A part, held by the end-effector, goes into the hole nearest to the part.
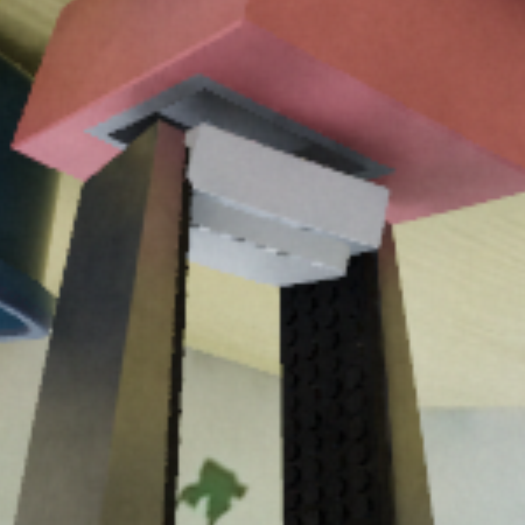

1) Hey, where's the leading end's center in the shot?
[256, 176]

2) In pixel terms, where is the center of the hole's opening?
[233, 153]

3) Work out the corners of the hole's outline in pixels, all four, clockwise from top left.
[106, 135], [205, 88], [370, 168], [255, 202]

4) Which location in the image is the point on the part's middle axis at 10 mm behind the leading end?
[242, 235]

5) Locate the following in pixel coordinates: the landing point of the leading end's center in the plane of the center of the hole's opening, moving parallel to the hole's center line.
[262, 150]

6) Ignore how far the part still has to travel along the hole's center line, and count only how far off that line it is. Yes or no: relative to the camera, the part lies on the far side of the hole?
No

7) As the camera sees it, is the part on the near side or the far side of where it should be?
the near side

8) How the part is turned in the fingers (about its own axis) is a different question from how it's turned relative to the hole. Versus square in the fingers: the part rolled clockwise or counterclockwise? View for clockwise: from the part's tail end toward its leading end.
counterclockwise

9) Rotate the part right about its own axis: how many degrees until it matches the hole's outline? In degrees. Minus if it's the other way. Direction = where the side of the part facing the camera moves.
10

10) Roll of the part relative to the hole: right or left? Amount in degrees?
left, 10°

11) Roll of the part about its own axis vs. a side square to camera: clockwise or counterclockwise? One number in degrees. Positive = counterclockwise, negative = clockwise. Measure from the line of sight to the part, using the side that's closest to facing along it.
-21

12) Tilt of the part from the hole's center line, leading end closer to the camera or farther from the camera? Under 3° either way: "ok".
closer

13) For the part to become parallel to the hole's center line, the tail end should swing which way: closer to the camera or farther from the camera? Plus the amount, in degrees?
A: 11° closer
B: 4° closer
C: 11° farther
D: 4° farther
B
